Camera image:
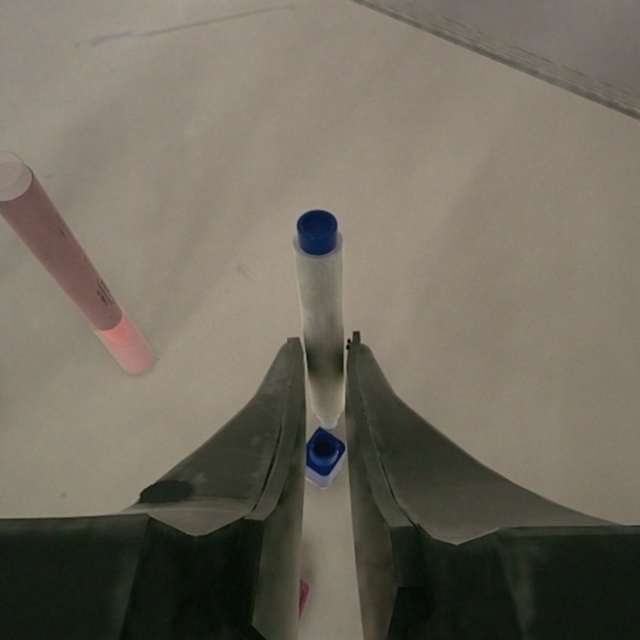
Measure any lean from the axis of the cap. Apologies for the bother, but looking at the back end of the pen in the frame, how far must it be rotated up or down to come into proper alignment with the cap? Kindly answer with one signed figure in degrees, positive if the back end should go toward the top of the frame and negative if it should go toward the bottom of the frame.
-10.0°
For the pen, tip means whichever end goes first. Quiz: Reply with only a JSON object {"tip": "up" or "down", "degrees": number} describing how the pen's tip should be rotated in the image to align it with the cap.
{"tip": "up", "degrees": 10.0}
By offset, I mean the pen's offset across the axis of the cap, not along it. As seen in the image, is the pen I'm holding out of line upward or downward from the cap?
upward
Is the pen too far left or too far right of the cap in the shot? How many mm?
Right, 1.4 mm
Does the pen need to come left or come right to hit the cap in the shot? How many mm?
Left, 1.4 mm
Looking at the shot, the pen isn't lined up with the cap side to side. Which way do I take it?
Left
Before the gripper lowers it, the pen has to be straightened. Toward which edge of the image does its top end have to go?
Right
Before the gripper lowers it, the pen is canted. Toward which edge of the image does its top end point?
Left
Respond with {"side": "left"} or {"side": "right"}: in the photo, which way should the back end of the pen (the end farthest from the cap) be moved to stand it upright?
{"side": "right"}
